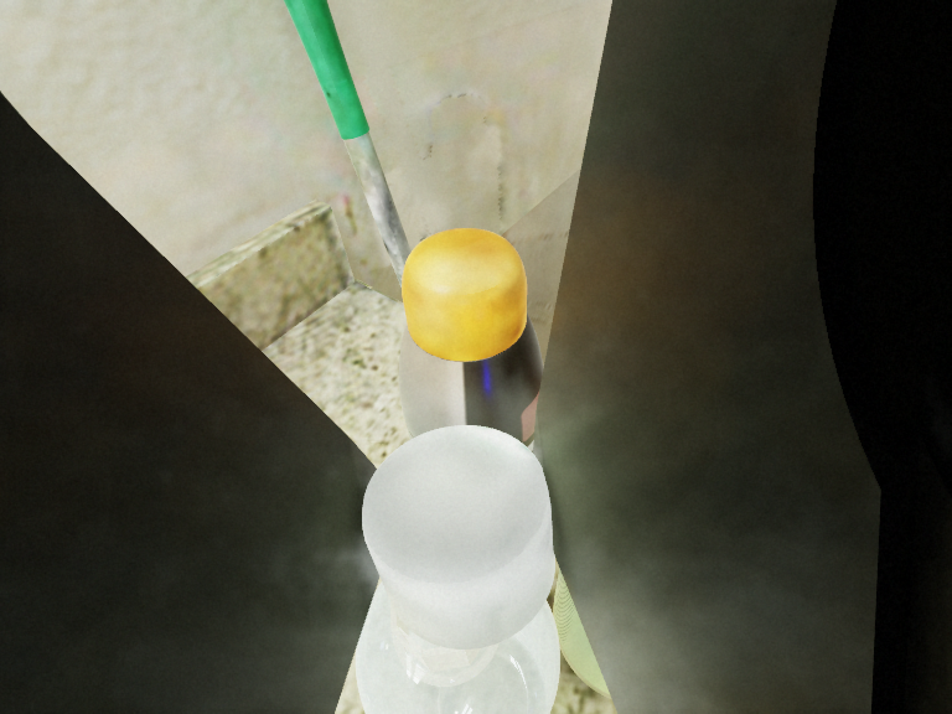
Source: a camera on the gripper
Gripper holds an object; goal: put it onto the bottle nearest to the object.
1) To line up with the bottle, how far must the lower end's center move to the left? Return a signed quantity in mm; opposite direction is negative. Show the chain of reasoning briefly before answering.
Lower end at (469,559), bottle at (438,598)
Gap along the axis ≈ 33.0 mm
Pushed straight on, it lands at (481,613)
Its miss has a component of 36.4 px to the right
Scale that way ≈ 4.58 px/mm
Offset = 36.4 / 4.58 = 7.9 mm
=> +7.9

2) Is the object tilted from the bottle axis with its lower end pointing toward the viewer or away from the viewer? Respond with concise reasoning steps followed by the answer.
Lower end at (469,559)
10 mm back along its center line: (461,525)
If it were straight, that would be at (465,536)
The difference has a component of 11.4 px away from the viewer
At about 6.16 px/mm, that's 11.4 / 6.16 = 1.9 mm
Its upper end leans asin(1.9 / 10) = 11° that way, so its lower end points toward the viewer
=> Toward

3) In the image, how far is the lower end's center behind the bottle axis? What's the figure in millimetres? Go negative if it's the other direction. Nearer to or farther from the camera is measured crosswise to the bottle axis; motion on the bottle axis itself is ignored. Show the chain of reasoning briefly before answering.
Lower end at (469,559), bottle at (438,598)
Gap along the axis ≈ 33.0 mm
Pushed straight on, it lands at (481,613)
Its miss has a component of 29.4 px toward the viewer
Scale that way ≈ 4.75 px/mm
Offset = 29.4 / 4.75 = 6.2 mm
=> -6.2

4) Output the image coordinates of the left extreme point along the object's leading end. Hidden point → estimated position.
(387,590)

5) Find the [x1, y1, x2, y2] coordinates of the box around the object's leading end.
[386, 489, 555, 650]

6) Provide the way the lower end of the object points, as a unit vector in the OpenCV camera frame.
[0.12, 0.78, 0.61]

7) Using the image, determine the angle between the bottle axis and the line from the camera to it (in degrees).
17

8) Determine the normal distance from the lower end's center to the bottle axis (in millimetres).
10.1
